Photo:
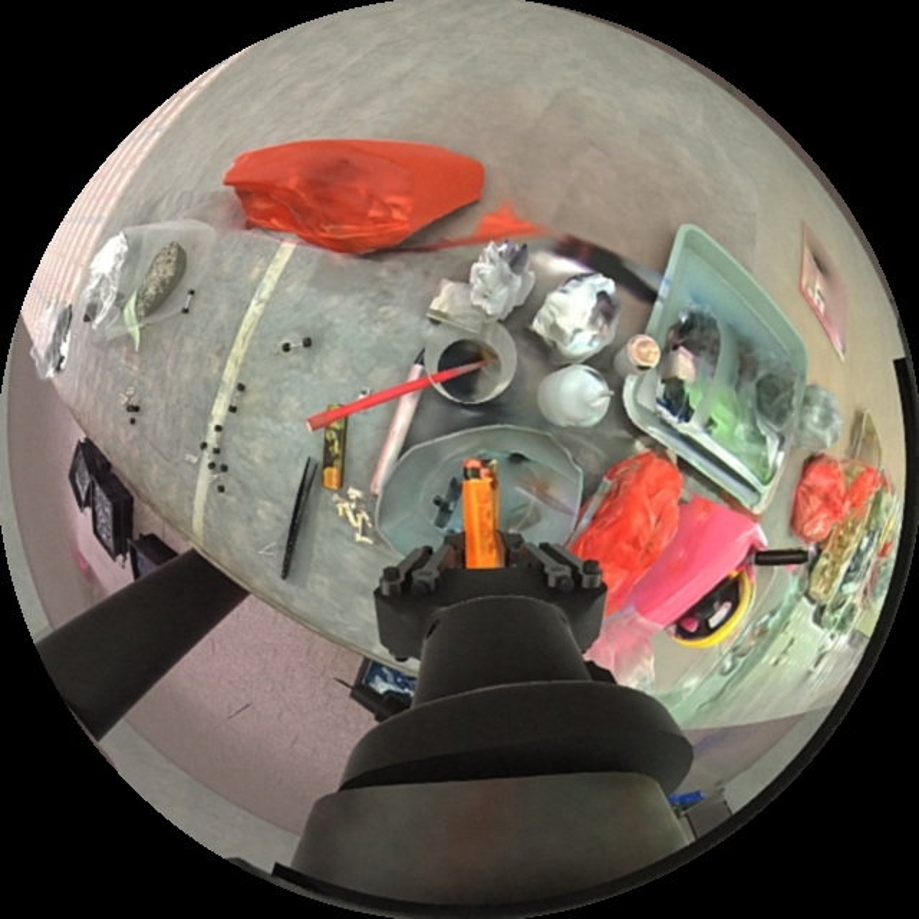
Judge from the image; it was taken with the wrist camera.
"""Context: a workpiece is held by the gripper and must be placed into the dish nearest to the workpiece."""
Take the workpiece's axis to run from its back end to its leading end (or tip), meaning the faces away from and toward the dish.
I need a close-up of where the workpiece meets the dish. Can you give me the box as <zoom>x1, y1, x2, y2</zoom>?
<zoom>330, 340, 660, 670</zoom>
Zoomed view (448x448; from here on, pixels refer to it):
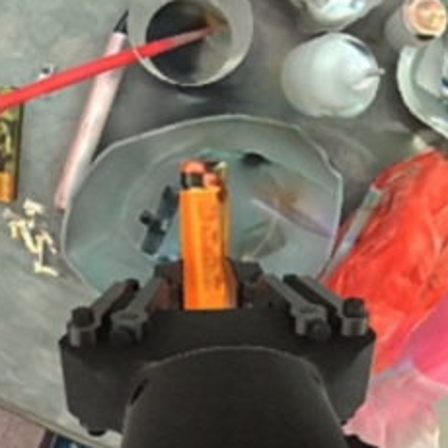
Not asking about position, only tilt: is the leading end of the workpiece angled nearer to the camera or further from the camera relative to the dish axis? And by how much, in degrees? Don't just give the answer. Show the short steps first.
If it were straight, the workpiece would be seen about 19° from end-on
It's seen about 19° from end-on
Its back end leans 19 - 19 = 0°
Answer: 0 degrees
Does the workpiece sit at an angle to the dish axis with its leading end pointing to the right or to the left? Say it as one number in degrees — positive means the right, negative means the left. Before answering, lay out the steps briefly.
Leading end at (203, 236)
10 mm back along its center line: (204, 242)
If it were straight, that would be at (204, 242)
The difference has a component of 0.1 px to the left
At about 1.97 px/mm, that's 0.1 / 1.97 = 0.1 mm
Its back end leans asin(0.1 / 10) = 1° that way, so its leading end points to the right
Answer: 1
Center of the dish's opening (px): (203, 227)
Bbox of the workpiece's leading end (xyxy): [179, 159, 226, 305]
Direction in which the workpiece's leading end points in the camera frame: [0.03, -0.15, 0.99]
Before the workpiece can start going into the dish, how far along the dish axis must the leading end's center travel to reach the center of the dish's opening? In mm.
Hard to tell at this size: about 11 to 37 mm. A closer look would help.
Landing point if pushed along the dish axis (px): (202, 225)
